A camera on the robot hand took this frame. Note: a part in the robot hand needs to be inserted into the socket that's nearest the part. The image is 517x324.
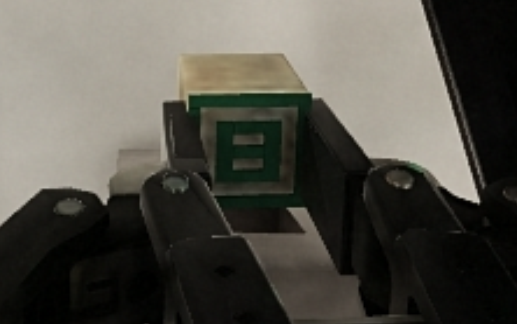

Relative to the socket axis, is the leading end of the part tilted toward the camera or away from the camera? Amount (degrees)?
Away, 15.3°

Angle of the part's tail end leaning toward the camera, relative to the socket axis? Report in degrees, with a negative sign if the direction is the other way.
+15.3

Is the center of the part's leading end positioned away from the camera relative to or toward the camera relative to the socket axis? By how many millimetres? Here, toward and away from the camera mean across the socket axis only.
Toward, 6.9 mm

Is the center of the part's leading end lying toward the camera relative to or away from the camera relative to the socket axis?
Toward

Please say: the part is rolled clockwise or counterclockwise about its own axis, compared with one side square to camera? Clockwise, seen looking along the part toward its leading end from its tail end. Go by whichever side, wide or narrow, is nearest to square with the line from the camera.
Counterclockwise

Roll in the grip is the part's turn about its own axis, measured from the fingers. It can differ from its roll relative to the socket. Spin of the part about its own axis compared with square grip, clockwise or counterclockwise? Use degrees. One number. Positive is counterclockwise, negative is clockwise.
-0.1

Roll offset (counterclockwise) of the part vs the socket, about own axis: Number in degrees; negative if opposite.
+0.5

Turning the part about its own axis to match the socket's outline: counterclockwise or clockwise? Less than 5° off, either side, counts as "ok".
ok

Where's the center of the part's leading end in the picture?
[236, 177]

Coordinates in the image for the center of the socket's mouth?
[236, 213]

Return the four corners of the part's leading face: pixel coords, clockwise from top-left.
[176, 151], [279, 150], [306, 207], [186, 209]

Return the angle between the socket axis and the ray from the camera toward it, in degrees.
73.5°

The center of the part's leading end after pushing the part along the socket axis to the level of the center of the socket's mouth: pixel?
[235, 222]

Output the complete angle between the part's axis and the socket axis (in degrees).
15.3°
